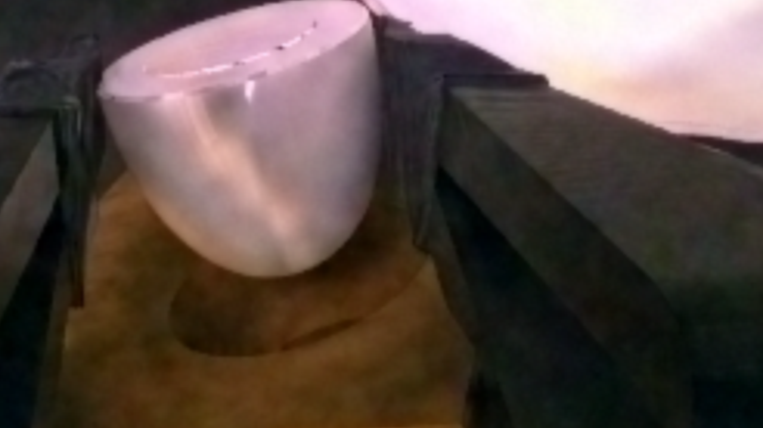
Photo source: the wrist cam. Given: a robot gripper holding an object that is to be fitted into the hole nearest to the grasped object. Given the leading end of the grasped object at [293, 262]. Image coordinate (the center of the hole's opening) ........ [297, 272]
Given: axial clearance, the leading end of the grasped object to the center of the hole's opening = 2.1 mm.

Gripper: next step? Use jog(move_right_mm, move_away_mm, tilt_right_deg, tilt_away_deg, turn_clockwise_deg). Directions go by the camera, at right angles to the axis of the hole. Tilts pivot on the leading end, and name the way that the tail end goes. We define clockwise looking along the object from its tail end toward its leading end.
jog(0.1, 1.5, -4, 0, 0)

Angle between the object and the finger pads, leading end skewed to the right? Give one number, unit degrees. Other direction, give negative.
+14.7

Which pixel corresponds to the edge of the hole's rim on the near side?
[322, 339]

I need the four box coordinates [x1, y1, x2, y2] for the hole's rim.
[168, 202, 430, 356]

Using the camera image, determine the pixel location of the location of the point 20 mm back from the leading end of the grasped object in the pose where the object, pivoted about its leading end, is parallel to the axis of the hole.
[242, 124]

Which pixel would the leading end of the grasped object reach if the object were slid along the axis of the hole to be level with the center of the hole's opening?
[298, 277]
